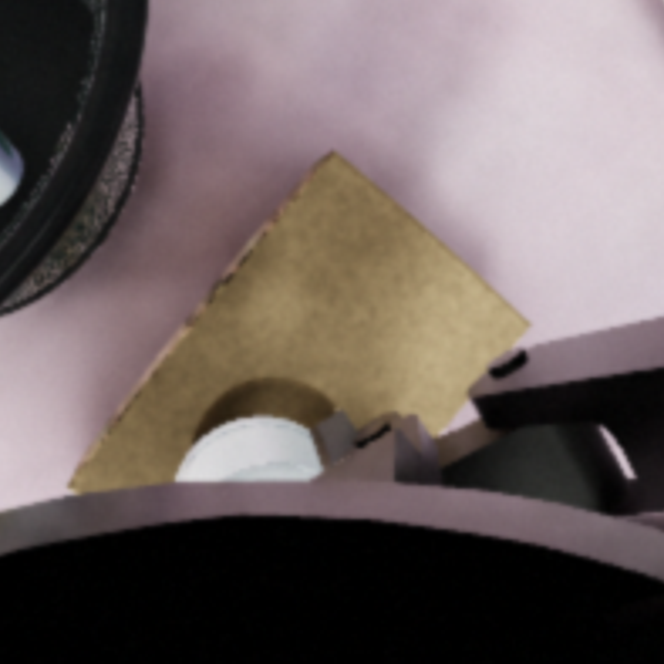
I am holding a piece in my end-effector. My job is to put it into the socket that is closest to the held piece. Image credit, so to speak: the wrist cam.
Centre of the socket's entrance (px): (272, 457)
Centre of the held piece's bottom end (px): (258, 495)
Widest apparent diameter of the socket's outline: 162 px
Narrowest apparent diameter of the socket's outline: 155 px
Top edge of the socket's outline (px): (273, 377)
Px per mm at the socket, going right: 5.3
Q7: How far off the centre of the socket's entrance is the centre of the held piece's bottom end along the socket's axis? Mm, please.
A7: Hard to tell when looking along the axis: roughly 9 to 27 mm. A look from the side would settle it.
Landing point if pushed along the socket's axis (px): (253, 478)
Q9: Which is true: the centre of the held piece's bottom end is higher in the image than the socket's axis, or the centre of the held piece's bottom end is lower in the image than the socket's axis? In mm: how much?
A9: 4 mm lower
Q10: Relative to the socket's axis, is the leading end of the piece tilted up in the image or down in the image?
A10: Up
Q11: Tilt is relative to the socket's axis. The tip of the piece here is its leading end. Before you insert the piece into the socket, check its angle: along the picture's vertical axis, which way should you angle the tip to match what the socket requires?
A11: Down
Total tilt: 10 degrees
